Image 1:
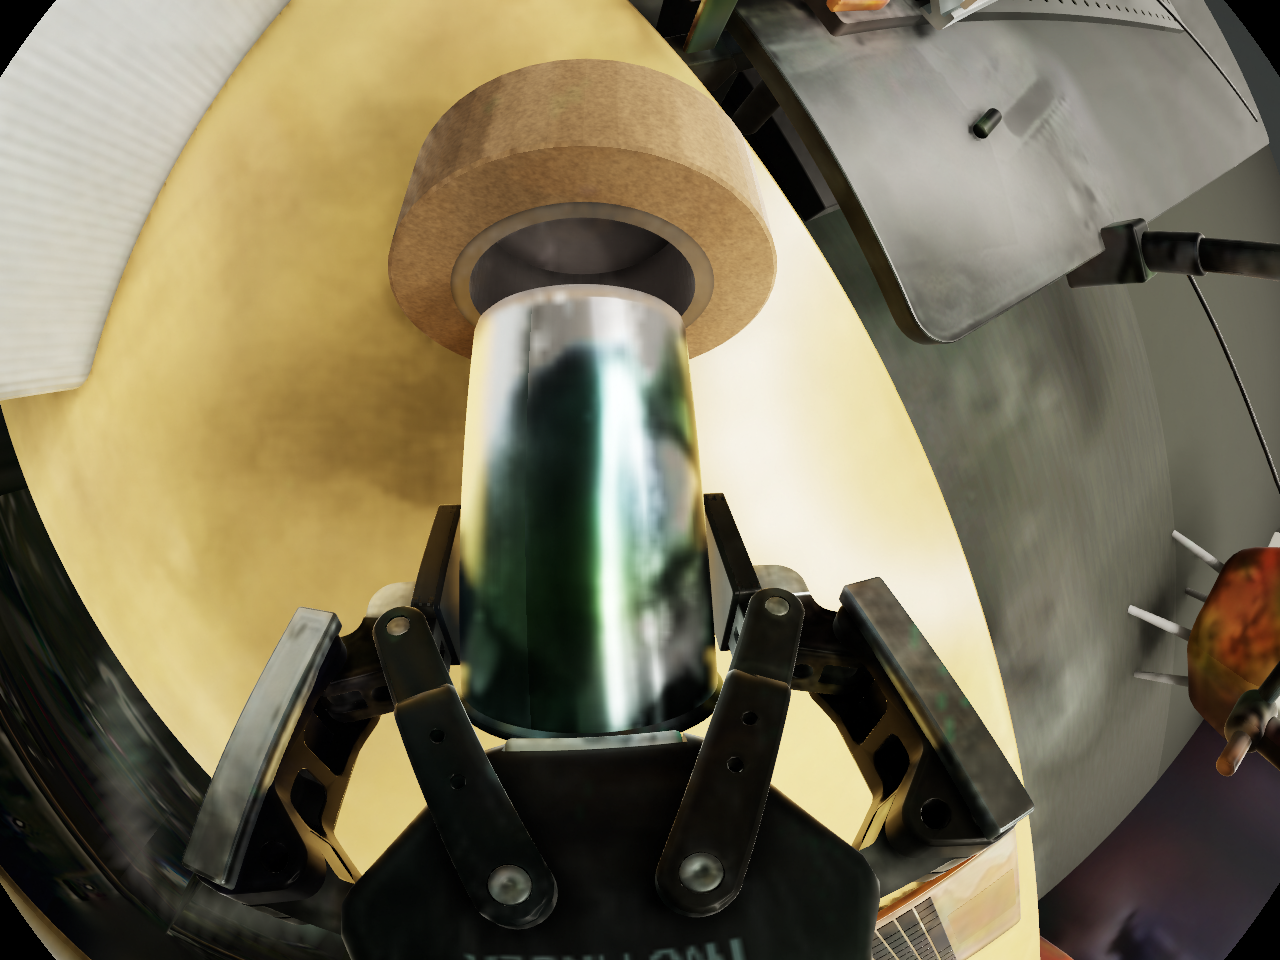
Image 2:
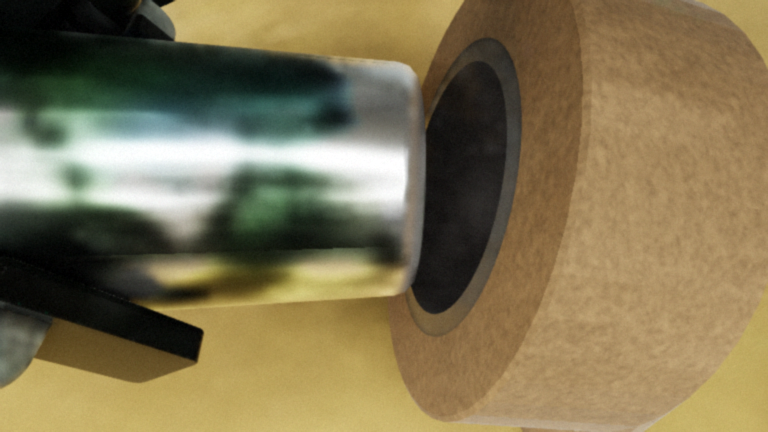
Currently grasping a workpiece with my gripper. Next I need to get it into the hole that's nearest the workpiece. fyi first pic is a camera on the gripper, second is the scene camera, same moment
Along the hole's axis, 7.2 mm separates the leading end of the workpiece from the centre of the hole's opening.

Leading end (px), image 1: (580, 318)
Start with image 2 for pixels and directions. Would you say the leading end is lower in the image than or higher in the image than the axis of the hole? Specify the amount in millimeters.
0.4 mm higher
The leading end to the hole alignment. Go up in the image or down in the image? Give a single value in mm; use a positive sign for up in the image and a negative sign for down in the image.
-0.4
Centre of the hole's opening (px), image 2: (444, 188)
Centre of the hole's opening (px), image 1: (582, 294)
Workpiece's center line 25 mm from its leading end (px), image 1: (580, 417)
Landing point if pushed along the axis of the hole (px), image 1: (580, 294)
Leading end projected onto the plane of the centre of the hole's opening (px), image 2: (444, 186)
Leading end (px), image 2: (414, 181)
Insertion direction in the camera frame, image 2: [0.96, 0.16, 0.22]
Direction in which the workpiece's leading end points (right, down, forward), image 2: [1.00, 0.01, 0.03]
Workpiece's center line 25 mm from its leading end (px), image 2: (304, 179)
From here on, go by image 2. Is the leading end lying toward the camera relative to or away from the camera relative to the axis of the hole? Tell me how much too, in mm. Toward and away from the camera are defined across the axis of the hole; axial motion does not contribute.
0.3 mm away
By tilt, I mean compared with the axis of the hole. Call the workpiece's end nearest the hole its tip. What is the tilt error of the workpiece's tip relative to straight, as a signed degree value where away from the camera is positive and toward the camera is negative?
-10°
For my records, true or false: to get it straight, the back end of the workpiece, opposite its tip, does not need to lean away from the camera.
True
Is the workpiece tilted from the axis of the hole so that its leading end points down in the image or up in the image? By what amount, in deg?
9° up
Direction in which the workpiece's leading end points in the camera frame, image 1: [-0.02, -1.00, 0.03]
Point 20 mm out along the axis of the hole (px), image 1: (581, 363)
